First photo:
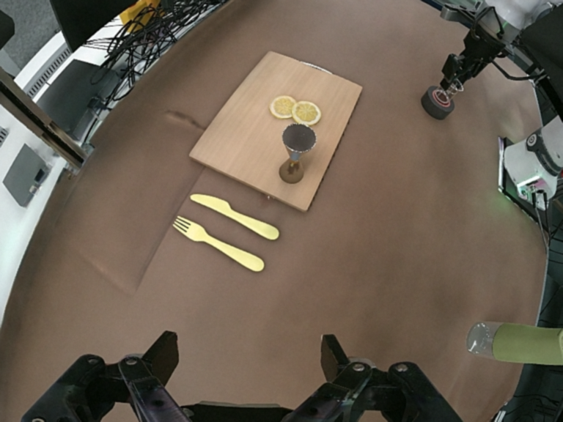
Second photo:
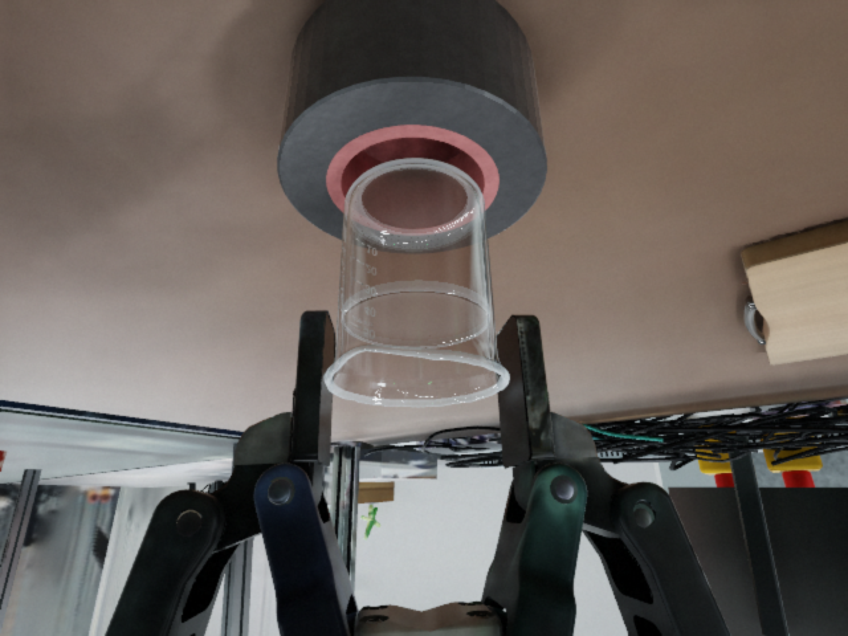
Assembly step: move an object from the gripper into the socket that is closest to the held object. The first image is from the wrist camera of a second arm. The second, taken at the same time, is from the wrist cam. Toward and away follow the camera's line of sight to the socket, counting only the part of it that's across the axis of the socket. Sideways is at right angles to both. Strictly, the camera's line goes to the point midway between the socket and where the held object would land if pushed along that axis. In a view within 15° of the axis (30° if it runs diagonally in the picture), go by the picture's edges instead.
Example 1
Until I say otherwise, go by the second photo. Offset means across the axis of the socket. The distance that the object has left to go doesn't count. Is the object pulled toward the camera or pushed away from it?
pushed

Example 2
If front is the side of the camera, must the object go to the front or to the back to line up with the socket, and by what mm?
To the front, 2 mm.

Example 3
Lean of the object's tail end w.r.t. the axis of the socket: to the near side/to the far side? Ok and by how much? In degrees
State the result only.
near side, 1°

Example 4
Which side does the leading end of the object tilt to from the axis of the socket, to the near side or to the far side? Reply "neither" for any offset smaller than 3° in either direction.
neither

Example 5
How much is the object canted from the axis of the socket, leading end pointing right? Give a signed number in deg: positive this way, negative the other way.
0
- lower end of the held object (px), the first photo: (441, 97)
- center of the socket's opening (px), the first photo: (441, 98)
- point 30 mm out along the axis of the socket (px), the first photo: (447, 90)
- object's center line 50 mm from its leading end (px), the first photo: (451, 84)
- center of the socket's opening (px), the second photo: (413, 189)
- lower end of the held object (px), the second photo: (414, 199)
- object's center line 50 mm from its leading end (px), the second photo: (416, 349)
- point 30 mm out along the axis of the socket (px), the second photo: (413, 275)
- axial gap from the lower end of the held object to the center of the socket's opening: 2 mm
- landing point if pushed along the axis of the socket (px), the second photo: (414, 193)
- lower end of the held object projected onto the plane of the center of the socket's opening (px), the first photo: (441, 97)

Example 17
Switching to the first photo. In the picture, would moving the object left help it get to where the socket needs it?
No

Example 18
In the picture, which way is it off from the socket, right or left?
left
